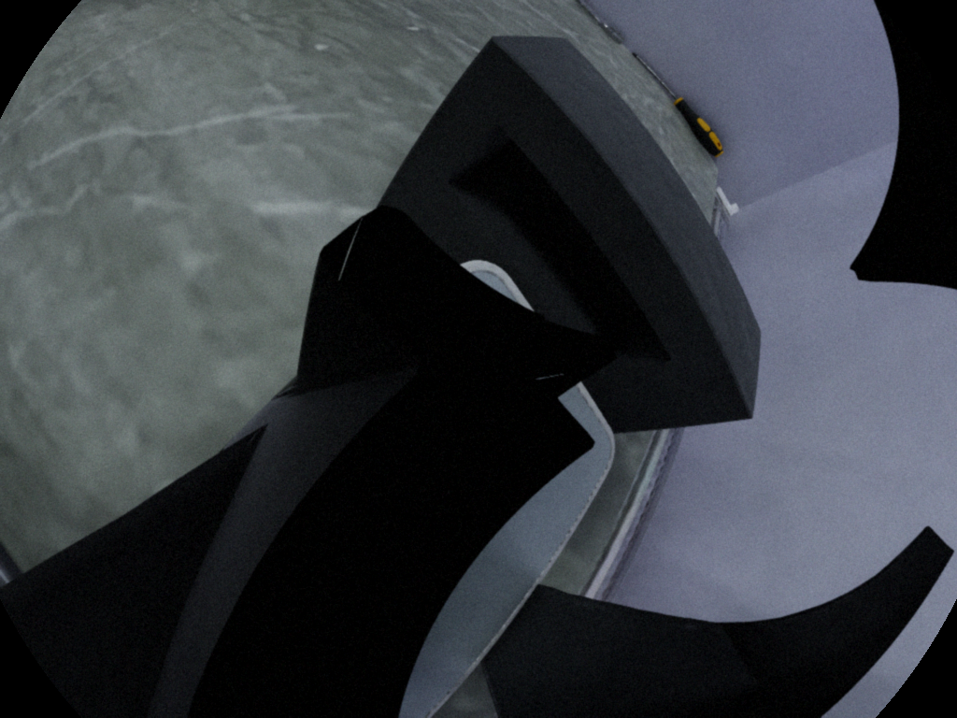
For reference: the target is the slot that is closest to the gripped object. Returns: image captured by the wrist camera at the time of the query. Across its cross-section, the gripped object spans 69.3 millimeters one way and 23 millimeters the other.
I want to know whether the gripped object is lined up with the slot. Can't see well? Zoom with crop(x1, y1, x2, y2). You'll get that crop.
crop(250, 0, 840, 590)
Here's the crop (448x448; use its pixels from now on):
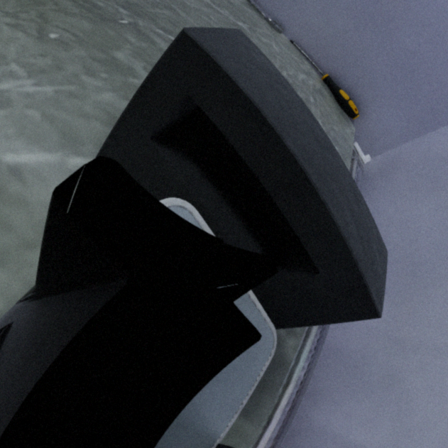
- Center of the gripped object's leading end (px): [217, 275]
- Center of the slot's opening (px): [235, 201]
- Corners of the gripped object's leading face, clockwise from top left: [145, 211], [188, 196], [279, 332], [234, 324]
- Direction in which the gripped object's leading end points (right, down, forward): [0.58, -0.71, 0.40]
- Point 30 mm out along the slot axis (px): [186, 258]
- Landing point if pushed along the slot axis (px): [237, 247]

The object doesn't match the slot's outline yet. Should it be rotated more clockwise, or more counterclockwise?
It should be rotated more counterclockwise.

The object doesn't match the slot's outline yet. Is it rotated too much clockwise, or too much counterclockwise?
It's rotated too much clockwise.

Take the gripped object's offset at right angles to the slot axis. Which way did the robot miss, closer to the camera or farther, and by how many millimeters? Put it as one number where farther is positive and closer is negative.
+17.4 mm

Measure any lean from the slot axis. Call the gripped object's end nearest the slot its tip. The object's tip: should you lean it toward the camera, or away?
away
